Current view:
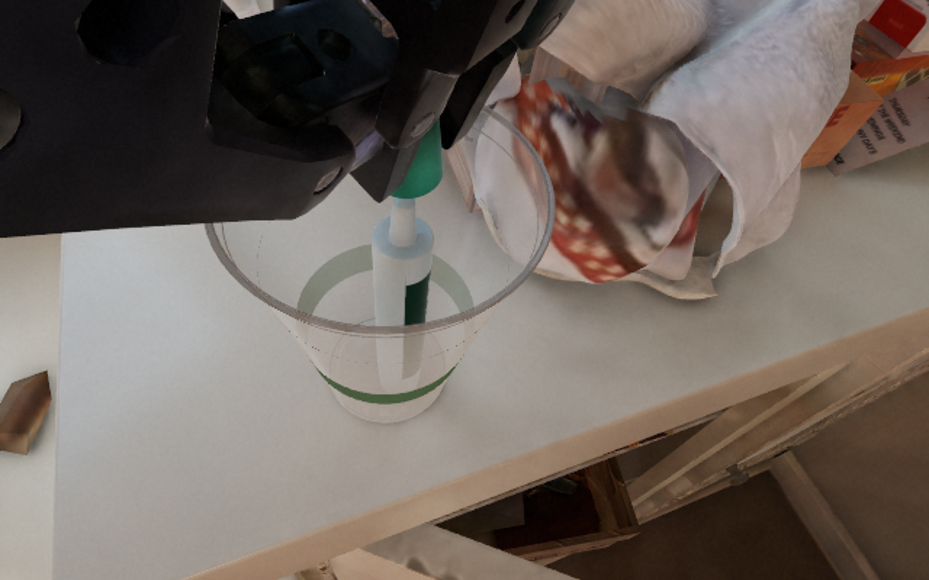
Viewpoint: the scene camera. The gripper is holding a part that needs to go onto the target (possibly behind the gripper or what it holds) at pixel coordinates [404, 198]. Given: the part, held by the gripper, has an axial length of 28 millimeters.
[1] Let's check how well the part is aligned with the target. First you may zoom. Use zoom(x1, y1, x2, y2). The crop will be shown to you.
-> zoom(330, 110, 480, 260)
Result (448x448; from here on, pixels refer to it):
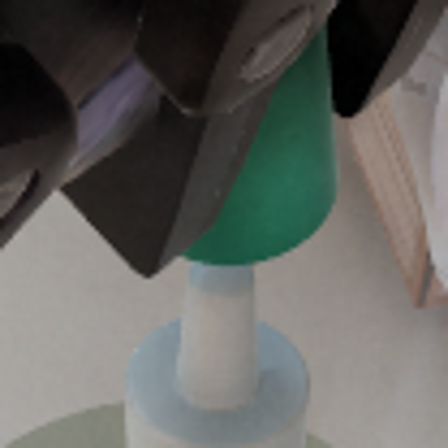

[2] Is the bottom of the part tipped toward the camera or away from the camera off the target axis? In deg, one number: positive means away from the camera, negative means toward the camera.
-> -1

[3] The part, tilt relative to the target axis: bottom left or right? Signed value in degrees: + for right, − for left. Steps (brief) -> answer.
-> Bottom at (240, 192)
10 mm back along its center line: (219, 97)
If it were straight, that would be at (244, 98)
The difference has a component of 25.2 px left
At about 12.73 px/mm, that's 25.2 / 12.73 = 2.0 mm
Its top leans asin(2.0 / 10) = 12° that way, so its bottom points right
Answer: 12

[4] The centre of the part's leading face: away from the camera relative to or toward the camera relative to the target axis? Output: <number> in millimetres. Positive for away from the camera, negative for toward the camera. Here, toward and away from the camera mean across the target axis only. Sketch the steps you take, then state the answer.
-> Bottom at (240, 192), target at (221, 264)
Gap along the axis ≈ 9.3 mm
Pushed straight on, it lands at (237, 270)
Its miss has a component of 5.7 px toward the camera
Scale that way ≈ 8.31 px/mm
Offset = 5.7 / 8.31 = 0.7 mm
Answer: -0.7

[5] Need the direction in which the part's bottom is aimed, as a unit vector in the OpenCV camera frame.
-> [0.09, 0.58, 0.81]
